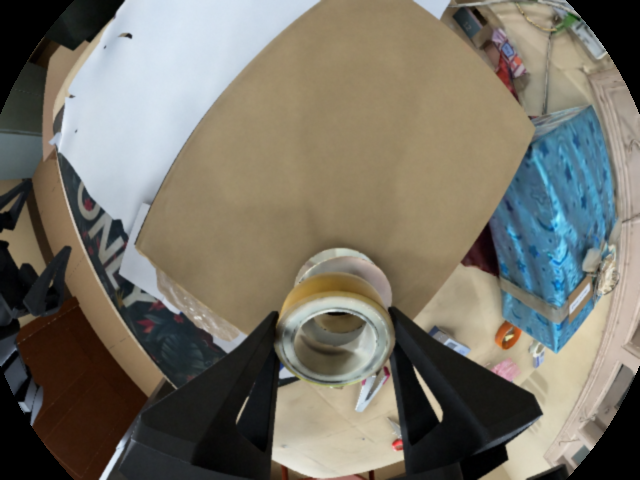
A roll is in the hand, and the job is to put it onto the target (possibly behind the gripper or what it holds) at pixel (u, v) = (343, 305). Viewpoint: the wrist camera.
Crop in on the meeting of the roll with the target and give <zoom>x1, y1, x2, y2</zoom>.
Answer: <zoom>180, 180, 420, 420</zoom>
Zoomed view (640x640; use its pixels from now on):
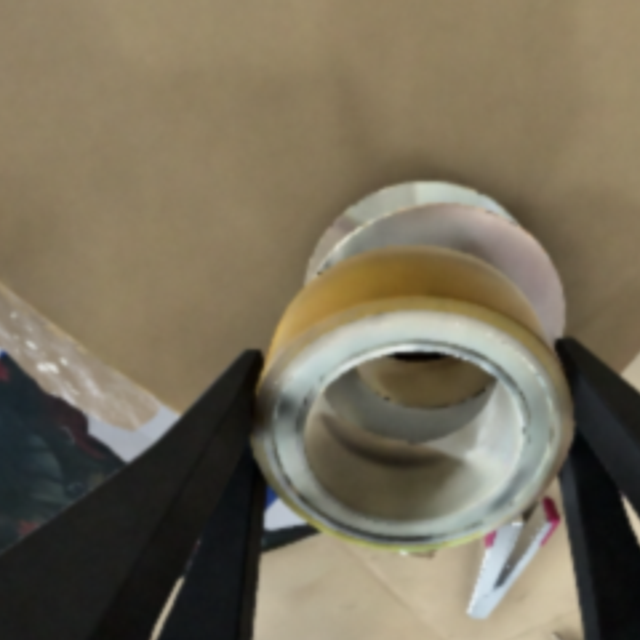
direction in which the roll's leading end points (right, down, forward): [0.02, -0.20, 0.98]
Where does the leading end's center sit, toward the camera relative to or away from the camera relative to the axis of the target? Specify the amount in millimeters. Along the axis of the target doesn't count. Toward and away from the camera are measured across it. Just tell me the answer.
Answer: away, 2.6 mm
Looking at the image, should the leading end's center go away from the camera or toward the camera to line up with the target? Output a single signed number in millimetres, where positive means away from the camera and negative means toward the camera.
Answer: -2.6
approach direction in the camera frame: [-0.04, -0.20, 0.98]
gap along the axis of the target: 7.4 mm
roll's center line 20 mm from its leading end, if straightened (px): (420, 434)
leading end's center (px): (409, 372)
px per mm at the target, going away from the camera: 4.4
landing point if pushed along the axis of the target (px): (405, 354)
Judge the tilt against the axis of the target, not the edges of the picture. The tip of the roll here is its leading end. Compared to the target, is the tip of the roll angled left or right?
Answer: Right.
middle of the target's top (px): (435, 335)
